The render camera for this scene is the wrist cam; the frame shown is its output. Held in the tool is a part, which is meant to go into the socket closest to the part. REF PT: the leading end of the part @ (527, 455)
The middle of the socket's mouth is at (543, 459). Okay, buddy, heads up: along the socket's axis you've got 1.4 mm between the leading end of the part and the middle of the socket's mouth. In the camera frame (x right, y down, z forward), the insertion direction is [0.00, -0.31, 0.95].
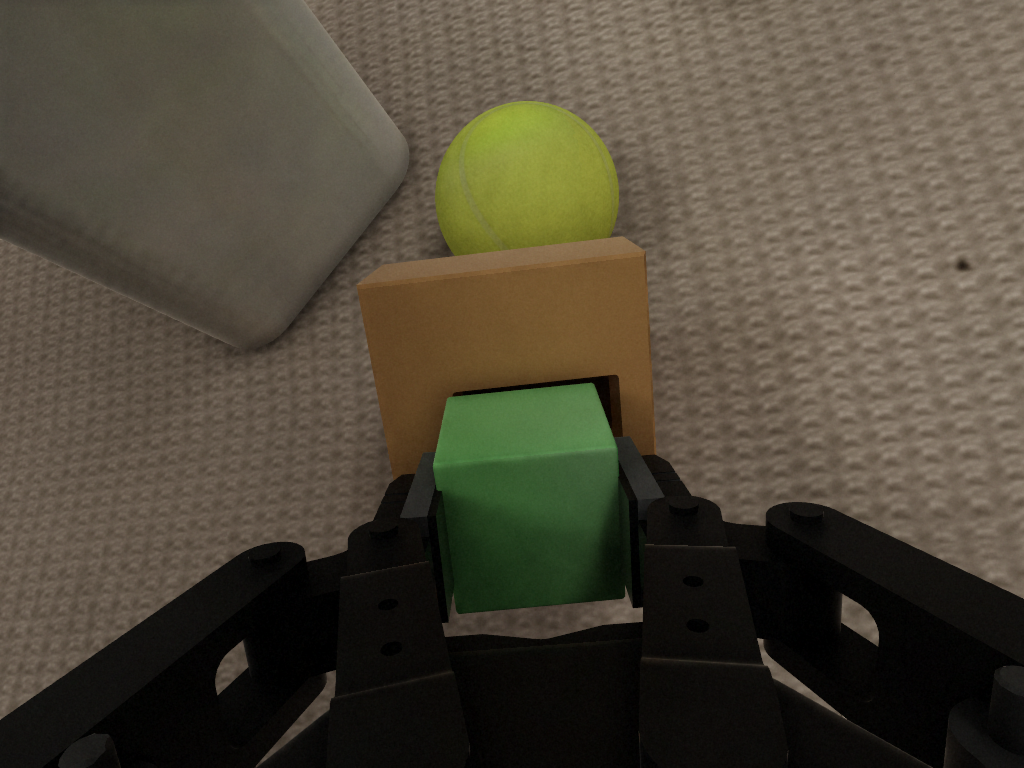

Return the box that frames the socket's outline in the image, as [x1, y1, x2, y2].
[451, 374, 628, 537]

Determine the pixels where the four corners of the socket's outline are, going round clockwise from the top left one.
(451, 392), (618, 374), (628, 522), (474, 537)

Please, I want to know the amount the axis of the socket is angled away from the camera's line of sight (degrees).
25 degrees

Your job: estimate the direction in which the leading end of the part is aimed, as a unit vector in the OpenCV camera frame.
[-0.01, -0.35, 0.94]

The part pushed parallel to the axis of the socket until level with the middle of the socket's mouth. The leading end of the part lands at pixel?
(527, 452)

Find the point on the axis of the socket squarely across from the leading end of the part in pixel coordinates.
(543, 461)

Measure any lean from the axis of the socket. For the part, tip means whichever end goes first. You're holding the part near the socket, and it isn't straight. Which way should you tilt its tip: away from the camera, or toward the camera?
away

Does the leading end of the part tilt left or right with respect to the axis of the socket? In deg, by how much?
Left, 1 degree

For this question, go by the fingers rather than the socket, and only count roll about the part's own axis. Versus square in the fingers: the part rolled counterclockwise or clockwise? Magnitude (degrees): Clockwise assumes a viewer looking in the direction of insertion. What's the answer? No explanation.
Counterclockwise, 1 degree

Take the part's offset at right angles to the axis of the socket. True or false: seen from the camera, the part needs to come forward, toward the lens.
False

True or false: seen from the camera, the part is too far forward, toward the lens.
True
